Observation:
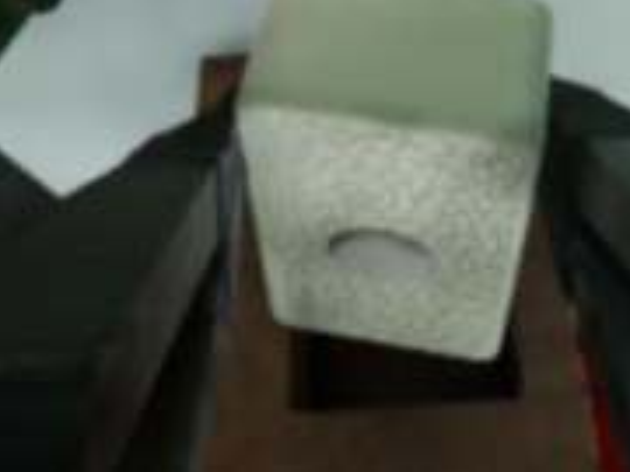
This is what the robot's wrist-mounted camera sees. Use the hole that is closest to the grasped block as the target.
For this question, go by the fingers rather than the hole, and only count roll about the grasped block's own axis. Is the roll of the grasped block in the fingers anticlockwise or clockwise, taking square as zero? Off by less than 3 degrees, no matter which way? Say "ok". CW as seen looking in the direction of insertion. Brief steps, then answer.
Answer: Across its leading end, its midline runs from (293,262) to (498,298)
Square in the fingers, that would run from (290,285) to (497,274)
So it's rolled about 13° clockwise
Answer: clockwise
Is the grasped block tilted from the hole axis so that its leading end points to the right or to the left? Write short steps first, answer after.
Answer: Leading end at (394,279)
50 mm back along its center line: (390,134)
If it were straight, that would be at (369,151)
The difference has a component of 23.3 px to the right
At about 7.02 px/mm, that's 23.3 / 7.02 = 3.3 mm
Its back end leans asin(3.3 / 50) = 4° that way, so its leading end points to the left
Answer: left
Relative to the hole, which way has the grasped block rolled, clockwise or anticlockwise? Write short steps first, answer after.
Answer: Across its leading end, its midline runs from (293,262) to (498,298)
Matched to the hole, that would run from (290,284) to (498,275)
So it's rolled about 13° clockwise
Answer: clockwise
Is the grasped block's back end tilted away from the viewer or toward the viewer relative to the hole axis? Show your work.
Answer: If it were straight, the grasped block would be seen about 20° from end-on
It's seen about 23° from end-on
Its back end leans 23 - 20 = 3° away from the viewer, so its leading end points toward the viewer
Answer: away
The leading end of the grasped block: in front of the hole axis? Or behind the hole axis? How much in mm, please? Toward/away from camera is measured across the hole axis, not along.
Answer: 0.3 mm behind
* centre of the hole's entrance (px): (402,328)
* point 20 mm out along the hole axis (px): (395,291)
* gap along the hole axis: 25.1 mm
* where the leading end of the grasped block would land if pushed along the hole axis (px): (403,326)
